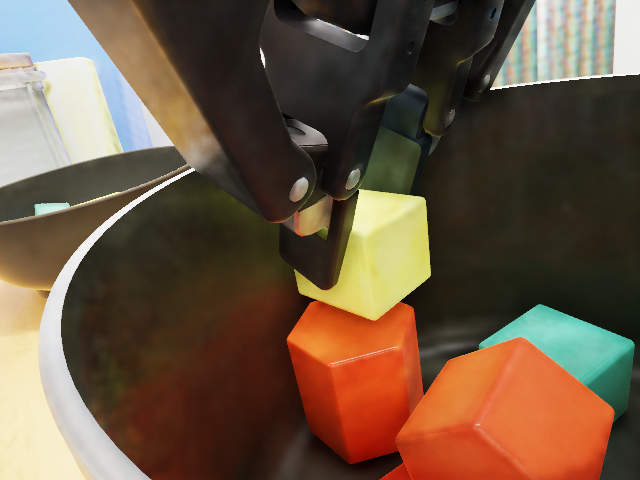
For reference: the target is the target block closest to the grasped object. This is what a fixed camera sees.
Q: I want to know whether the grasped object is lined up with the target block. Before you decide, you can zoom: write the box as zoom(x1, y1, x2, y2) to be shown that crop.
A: zoom(230, 100, 530, 400)
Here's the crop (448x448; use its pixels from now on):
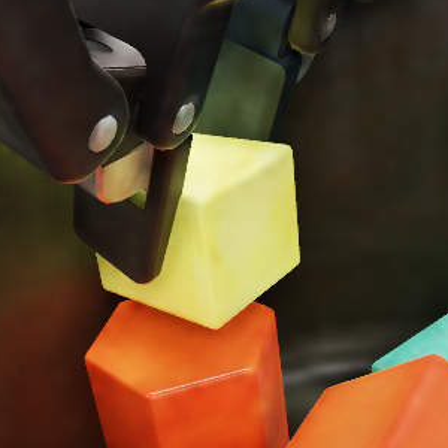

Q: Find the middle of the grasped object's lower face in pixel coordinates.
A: (200, 277)

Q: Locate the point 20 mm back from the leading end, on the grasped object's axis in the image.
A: (189, 195)

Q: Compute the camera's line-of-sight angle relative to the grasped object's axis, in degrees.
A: 60.6 deg

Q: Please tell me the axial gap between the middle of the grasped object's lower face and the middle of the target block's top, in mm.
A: 6.8 mm

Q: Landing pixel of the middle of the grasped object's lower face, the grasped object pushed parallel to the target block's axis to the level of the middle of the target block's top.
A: (204, 303)

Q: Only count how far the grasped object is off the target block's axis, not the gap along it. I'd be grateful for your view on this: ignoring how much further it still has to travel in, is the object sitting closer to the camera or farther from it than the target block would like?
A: farther

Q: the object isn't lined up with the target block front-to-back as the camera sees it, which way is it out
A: back, away from the camera

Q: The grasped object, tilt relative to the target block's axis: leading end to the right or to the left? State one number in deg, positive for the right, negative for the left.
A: -1.3

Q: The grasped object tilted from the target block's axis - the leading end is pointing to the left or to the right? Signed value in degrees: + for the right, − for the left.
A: -1.3

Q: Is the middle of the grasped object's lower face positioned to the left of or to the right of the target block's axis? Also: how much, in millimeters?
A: Right, 6.4 mm
